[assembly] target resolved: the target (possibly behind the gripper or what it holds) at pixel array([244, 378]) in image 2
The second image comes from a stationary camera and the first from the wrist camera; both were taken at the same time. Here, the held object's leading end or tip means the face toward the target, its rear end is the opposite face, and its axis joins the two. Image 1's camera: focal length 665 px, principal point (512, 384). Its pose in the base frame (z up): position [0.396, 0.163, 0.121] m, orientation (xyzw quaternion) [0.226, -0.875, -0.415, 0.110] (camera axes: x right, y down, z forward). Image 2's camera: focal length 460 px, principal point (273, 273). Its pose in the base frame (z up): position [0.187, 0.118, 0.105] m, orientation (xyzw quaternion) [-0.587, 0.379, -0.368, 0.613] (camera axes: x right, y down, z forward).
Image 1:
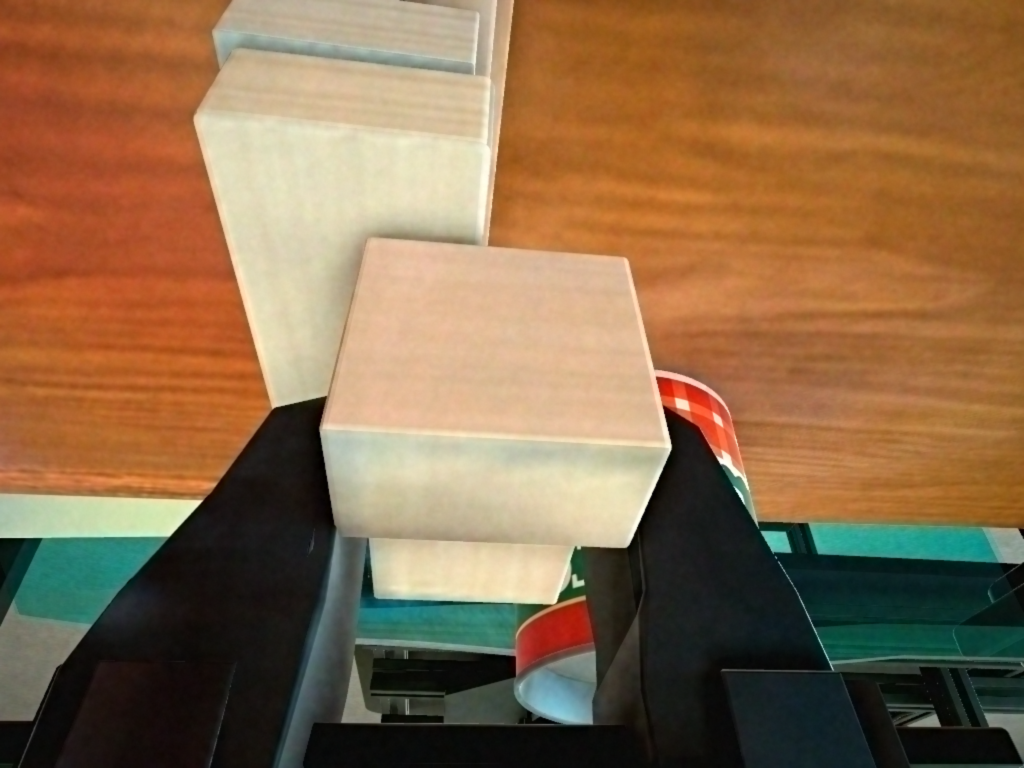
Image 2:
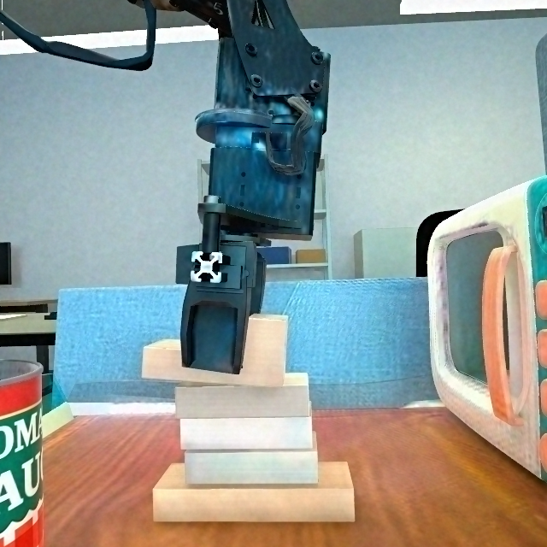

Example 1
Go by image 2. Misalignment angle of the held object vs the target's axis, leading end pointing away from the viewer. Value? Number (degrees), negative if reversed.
1

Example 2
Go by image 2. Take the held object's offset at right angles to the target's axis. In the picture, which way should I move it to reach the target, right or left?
right

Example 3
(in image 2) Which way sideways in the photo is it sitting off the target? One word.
left

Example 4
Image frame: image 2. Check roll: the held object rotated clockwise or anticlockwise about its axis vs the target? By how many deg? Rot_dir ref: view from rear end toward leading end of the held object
Anticlockwise, 1 deg

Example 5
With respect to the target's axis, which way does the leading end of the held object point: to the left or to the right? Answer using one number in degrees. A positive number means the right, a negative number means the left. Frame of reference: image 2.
-5

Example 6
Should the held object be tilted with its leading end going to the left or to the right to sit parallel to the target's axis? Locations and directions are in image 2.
Right

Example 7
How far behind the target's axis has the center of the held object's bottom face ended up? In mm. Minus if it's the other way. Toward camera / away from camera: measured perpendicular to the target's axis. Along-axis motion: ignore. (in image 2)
-15.1
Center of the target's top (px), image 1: (361, 338)
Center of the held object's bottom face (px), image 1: (480, 419)
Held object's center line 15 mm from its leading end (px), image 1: (478, 507)
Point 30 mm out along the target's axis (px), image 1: (322, 545)
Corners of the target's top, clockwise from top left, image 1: (182, 110), (496, 141), (462, 467), (280, 456)
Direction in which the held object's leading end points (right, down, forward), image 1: [-0.02, -0.72, 0.70]
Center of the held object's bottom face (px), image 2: (217, 376)
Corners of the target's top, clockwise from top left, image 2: (173, 387), (189, 373), (308, 371), (309, 384)
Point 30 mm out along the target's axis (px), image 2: (243, 316)
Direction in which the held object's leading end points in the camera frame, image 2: [-0.06, 1.00, -0.02]
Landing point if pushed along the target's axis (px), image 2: (217, 387)
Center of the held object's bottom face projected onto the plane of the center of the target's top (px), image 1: (481, 393)
